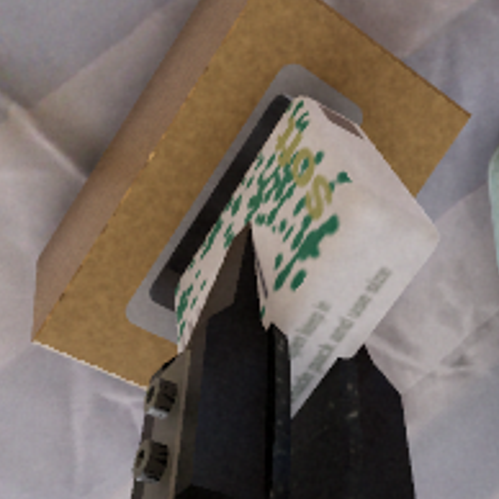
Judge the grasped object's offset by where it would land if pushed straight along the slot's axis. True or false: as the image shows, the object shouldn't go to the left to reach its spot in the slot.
False
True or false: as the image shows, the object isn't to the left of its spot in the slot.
True
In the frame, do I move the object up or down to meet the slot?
down
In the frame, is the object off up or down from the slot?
up
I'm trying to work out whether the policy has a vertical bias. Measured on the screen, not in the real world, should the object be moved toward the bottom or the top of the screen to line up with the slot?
Bottom
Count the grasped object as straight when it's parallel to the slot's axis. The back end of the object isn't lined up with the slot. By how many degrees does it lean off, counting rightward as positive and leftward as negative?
-7°
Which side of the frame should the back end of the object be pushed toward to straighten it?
Right
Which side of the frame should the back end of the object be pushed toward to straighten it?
Right
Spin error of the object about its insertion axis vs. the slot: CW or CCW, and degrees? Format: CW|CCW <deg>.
CCW 5
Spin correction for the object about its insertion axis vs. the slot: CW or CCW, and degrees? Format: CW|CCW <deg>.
CW 5
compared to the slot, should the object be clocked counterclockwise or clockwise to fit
clockwise
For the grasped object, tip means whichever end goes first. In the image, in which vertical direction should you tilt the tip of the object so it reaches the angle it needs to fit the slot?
Down
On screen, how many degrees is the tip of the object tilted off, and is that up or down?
8°, up
